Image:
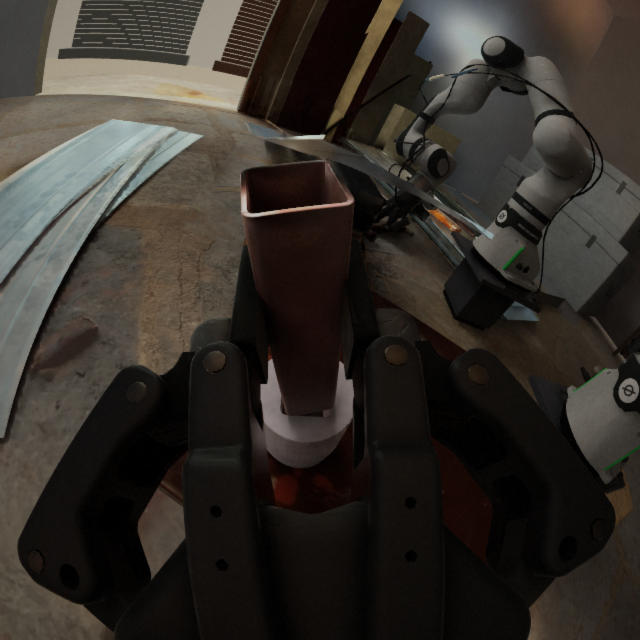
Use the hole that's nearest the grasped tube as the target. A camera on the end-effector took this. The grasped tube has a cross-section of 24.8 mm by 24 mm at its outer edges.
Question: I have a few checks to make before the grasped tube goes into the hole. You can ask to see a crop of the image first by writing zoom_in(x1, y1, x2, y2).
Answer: zoom_in(190, 230, 410, 450)
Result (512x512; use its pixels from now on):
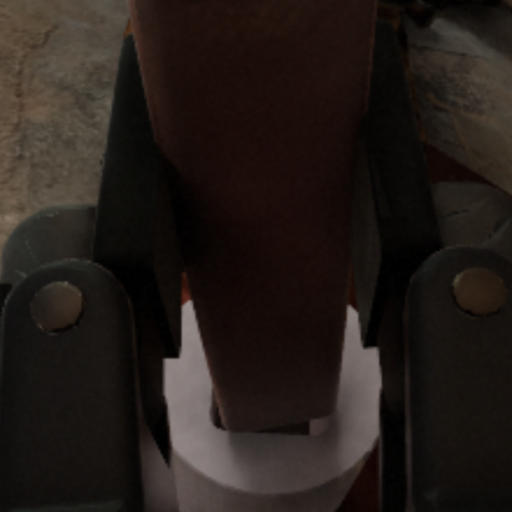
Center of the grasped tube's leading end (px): [271, 372]
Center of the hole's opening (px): [271, 377]
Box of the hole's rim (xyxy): [208, 322, 328, 436]
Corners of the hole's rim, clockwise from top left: [217, 322], [328, 329], [328, 436], [208, 429]
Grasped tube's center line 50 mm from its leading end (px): [260, 234]
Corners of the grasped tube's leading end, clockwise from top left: [206, 332], [314, 313], [340, 414], [224, 436]
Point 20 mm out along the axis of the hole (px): [278, 334]
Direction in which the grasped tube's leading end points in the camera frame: [0.00, 0.61, 0.79]
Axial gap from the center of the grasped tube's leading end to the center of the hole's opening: 2 mm
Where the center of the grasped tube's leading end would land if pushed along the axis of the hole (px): [270, 377]
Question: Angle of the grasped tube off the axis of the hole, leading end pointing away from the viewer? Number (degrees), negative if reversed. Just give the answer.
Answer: 1
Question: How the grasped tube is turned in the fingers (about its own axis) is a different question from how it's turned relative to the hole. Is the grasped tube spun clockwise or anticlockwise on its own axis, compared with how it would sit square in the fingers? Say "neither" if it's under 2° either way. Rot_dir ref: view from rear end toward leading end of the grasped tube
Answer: Anticlockwise
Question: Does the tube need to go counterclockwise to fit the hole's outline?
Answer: No
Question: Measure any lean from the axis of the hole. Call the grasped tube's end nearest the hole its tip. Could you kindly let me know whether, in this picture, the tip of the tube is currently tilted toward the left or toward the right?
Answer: The tip is tilted toward the right.
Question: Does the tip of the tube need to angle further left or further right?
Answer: Further left
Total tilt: 6°
